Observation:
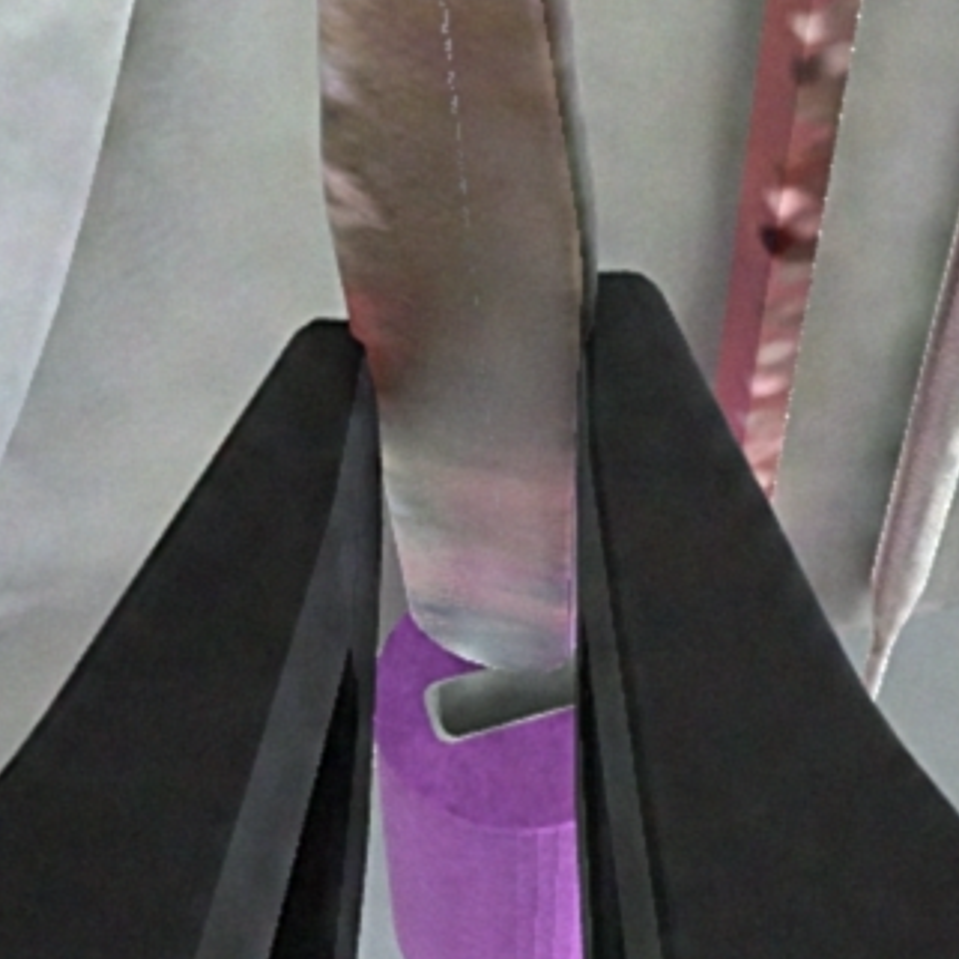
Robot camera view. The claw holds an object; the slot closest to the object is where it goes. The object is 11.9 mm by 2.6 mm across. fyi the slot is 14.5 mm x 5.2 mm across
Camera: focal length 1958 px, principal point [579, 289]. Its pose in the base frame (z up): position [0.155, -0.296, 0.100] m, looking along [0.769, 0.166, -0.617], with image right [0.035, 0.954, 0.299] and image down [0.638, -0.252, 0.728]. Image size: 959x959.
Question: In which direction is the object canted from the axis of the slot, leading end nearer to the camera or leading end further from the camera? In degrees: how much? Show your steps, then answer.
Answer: Leading end at [495, 652]
50 mm back along its center line: [480, 451]
If it were straight, that would be at [492, 201]
The difference has a component of 219.8 px nearer to the camera
At about 14.04 px/mm, that's 219.8 / 14.04 = 15.7 mm
Its tail end leans asin(15.7 / 50) = 18° that way, so its leading end points further from the camera
So: further, 18°
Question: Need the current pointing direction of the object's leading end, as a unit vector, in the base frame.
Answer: [0.95, 0.03, -0.30]
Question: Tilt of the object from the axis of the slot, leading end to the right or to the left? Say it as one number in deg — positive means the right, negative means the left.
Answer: 1
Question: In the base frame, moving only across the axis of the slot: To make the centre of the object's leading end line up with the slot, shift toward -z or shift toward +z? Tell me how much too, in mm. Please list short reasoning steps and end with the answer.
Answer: Move to the right ≈ 2.1 mm, along [0.06, 0.96, 0.28]
Move further from the camera ≈ 4.1 mm, along [0.02, 0.28, -0.96]
z: 2.1 × 0.28 + 4.1 × -0.96 = -3.3 mm
So: -z, 3.3 mm
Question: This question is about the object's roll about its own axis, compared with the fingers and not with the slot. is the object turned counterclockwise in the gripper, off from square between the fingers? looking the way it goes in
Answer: no
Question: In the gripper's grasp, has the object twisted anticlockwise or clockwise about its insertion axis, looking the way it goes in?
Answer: Clockwise
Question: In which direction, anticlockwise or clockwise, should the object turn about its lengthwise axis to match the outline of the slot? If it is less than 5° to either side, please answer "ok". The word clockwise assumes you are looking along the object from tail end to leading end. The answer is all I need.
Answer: anticlockwise
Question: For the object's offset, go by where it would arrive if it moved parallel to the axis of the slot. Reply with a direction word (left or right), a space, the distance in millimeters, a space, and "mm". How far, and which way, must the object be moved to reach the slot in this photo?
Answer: right 2.1 mm
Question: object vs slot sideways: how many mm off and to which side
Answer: 2.1 mm, left
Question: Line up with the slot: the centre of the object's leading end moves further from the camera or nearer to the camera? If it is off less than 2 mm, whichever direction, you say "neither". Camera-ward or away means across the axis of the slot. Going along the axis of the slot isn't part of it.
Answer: further
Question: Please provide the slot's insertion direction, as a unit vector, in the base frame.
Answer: [1.00, -0.07, 0.00]
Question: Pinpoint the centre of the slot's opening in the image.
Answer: [521, 689]
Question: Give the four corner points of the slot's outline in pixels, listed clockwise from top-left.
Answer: [428, 687], [594, 640], [614, 692], [445, 741]
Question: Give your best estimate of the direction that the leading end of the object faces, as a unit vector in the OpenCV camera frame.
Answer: [-0.02, 0.38, 0.92]
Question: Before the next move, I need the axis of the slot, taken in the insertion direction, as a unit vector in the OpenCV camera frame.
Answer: [-0.03, 0.65, 0.76]
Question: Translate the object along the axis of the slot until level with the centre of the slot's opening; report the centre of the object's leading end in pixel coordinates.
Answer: [495, 734]
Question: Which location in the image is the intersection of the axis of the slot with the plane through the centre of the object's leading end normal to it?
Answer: [522, 606]
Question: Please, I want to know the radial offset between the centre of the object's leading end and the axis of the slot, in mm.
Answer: 4.6 mm
